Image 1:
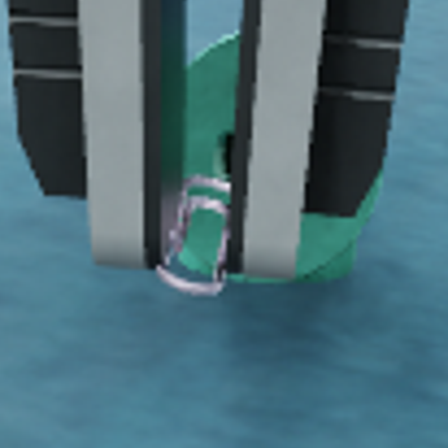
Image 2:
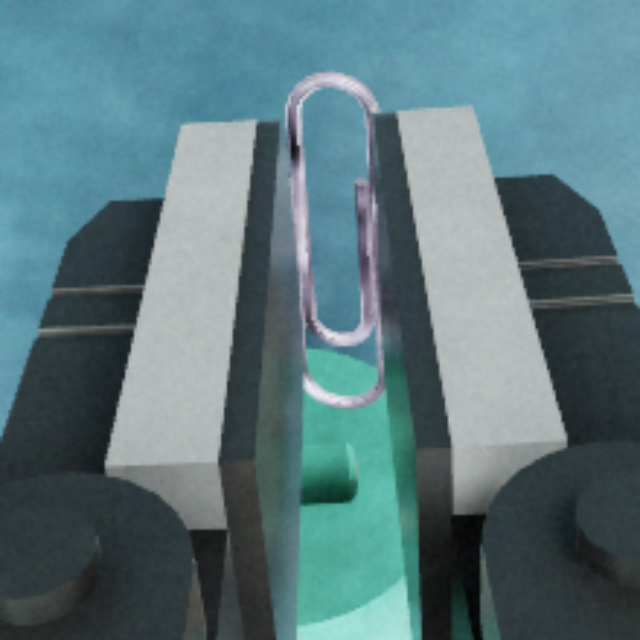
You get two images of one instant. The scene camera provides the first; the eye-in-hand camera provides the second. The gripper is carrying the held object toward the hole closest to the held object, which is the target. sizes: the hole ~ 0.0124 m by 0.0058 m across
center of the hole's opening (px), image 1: [267, 162]
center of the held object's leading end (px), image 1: [216, 181]
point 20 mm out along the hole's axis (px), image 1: [263, 171]
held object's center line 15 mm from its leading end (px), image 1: [204, 233]
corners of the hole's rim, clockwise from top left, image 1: [216, 131], [322, 137], [317, 191], [213, 185]
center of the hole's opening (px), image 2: [283, 476]
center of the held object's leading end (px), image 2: [344, 407]
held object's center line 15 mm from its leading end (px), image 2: [334, 248]
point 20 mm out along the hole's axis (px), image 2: [260, 323]
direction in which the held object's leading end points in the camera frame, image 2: [0.06, 0.83, 0.56]
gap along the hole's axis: 6 mm
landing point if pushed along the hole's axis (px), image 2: [348, 450]
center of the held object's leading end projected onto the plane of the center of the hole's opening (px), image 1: [220, 178]
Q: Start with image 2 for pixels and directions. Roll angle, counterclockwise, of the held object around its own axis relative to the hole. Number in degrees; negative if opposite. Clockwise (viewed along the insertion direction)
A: -12.8
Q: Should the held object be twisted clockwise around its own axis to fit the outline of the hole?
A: no
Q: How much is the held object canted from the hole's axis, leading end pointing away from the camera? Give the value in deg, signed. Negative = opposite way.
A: -15.5
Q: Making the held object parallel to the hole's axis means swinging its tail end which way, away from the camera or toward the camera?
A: toward
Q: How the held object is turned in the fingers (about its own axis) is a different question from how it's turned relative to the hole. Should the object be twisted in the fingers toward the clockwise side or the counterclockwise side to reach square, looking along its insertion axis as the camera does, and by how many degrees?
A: the counterclockwise side, 12.1 degrees
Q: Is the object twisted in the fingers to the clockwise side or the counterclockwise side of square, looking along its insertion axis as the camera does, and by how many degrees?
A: the clockwise side, 12.1 degrees
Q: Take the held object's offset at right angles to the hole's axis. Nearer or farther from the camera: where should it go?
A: nearer
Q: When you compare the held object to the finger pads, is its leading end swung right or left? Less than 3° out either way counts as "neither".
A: neither
